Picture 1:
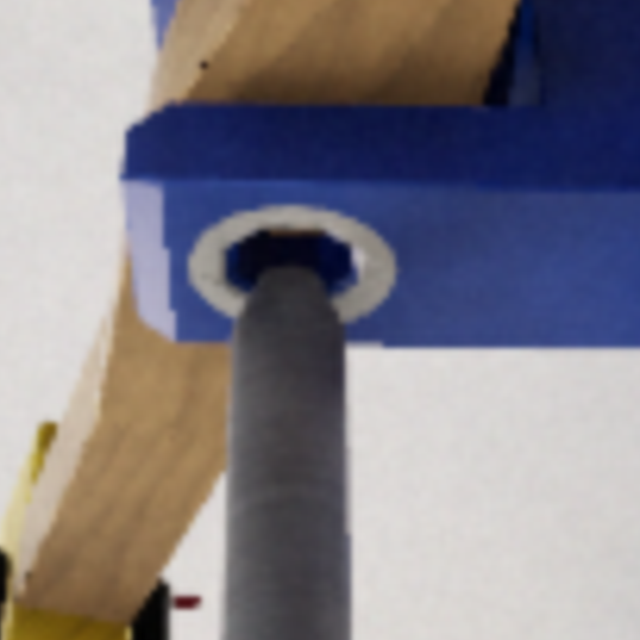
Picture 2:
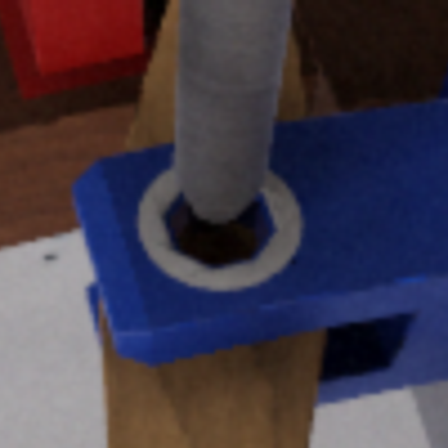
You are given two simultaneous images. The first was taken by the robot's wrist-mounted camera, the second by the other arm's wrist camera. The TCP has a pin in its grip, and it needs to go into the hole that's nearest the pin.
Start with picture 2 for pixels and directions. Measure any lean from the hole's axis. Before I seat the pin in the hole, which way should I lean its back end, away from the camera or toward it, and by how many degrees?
Toward the camera, by 4 degrees.

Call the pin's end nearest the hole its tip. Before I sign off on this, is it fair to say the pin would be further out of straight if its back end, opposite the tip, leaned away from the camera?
Yes
